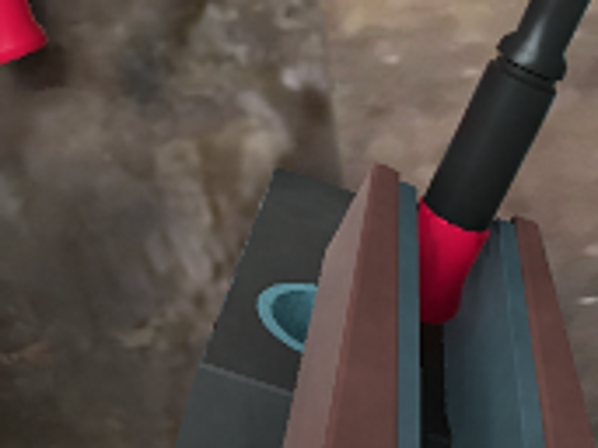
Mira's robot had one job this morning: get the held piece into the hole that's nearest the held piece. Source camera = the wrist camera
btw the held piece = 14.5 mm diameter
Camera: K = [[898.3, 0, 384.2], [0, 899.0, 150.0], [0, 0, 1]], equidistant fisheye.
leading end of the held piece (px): (413, 298)
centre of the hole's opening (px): (330, 323)
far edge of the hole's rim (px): (341, 299)
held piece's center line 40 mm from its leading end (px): (526, 69)
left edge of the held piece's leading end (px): (370, 278)
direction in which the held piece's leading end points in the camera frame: [-0.40, 0.87, 0.30]
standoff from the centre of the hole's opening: 0.0086 m
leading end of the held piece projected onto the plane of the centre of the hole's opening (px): (394, 343)
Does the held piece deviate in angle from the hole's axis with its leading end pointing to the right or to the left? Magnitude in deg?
left, 4 degrees
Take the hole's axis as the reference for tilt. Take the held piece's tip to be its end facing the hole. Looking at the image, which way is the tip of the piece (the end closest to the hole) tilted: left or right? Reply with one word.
left
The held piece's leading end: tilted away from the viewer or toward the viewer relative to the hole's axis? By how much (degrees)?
away, 1 degree
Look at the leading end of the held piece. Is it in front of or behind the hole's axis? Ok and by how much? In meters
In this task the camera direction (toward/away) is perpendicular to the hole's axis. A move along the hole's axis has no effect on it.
behind, 0.0018 m
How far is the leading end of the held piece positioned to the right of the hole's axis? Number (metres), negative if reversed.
0.0107
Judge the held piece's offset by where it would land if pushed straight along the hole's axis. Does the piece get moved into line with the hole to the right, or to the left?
left
